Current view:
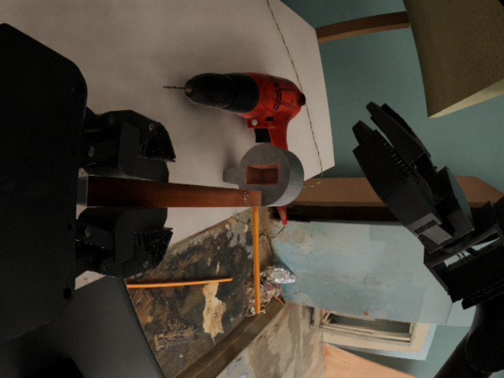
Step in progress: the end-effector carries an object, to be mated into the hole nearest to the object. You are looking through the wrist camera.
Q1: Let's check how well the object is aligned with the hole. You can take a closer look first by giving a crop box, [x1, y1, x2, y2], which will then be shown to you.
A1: [100, 120, 310, 330]
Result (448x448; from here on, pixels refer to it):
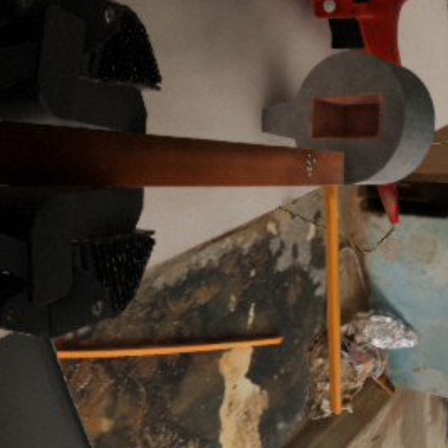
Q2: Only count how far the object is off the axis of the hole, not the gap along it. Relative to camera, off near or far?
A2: Far
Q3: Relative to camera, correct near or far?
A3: Near
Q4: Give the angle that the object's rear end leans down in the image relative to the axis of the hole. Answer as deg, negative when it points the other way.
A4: 0
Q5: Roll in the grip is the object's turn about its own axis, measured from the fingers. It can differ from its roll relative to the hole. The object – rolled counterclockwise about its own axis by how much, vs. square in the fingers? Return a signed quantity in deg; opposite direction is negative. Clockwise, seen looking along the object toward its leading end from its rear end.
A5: 0
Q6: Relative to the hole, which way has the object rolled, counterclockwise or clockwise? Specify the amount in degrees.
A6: 0 deg
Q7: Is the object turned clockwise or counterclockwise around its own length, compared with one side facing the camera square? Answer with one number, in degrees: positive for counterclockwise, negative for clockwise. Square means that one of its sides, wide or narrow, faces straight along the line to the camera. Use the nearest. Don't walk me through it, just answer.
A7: 0
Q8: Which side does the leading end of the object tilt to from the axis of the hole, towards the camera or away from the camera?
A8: Away
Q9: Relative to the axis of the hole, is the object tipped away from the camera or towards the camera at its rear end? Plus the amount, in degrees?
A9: 3 deg towards
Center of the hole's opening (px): (344, 116)
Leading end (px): (313, 167)
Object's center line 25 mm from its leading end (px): (286, 166)
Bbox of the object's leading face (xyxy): [283, 151, 344, 185]
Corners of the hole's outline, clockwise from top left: (313, 98), (379, 94), (378, 136), (312, 137)
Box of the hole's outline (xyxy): [312, 94, 379, 137]
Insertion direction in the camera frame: [0.58, 0.05, 0.81]
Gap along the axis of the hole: 16.5 mm
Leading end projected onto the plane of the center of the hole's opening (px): (329, 168)
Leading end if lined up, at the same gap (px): (328, 113)
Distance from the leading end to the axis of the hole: 31.4 mm
